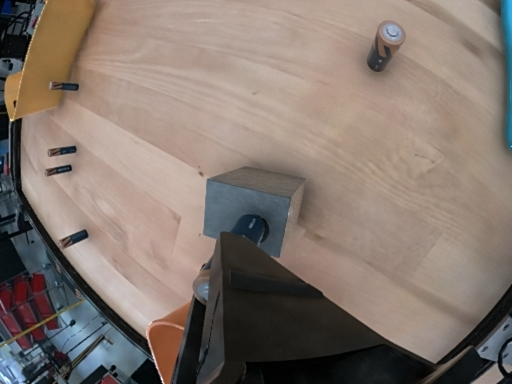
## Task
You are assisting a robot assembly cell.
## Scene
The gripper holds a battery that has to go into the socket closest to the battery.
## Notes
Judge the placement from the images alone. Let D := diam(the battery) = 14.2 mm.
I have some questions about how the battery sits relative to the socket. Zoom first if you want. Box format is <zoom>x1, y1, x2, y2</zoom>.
<zoom>200, 180, 300, 280</zoom>
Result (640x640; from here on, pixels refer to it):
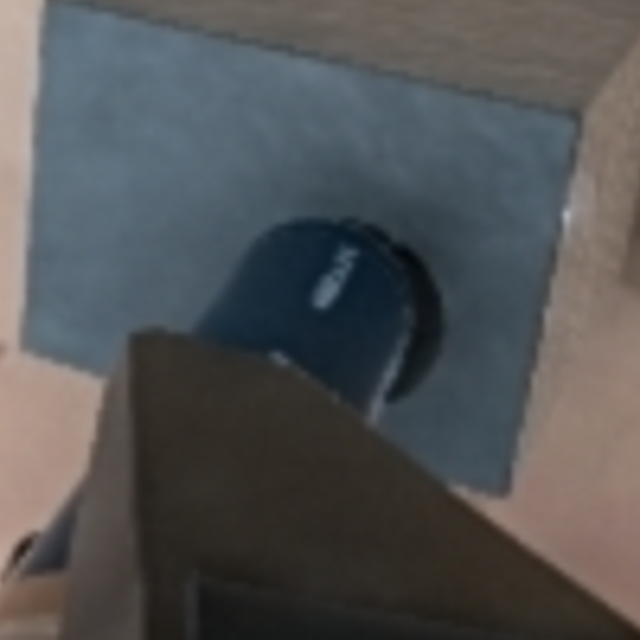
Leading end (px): [324, 300]
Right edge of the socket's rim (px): [445, 328]
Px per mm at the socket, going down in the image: 11.7
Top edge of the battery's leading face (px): [321, 214]
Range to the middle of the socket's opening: 11.7 cm
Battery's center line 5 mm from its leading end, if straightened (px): [300, 324]
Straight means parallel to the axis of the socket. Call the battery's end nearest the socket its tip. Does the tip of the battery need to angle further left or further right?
Further right
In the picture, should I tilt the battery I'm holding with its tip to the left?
No
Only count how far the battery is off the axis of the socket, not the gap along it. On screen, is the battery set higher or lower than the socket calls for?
higher
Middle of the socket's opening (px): [347, 315]
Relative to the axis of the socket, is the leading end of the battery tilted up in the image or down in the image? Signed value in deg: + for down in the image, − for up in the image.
-4
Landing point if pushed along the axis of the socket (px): [340, 283]
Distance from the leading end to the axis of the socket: 2.6 mm
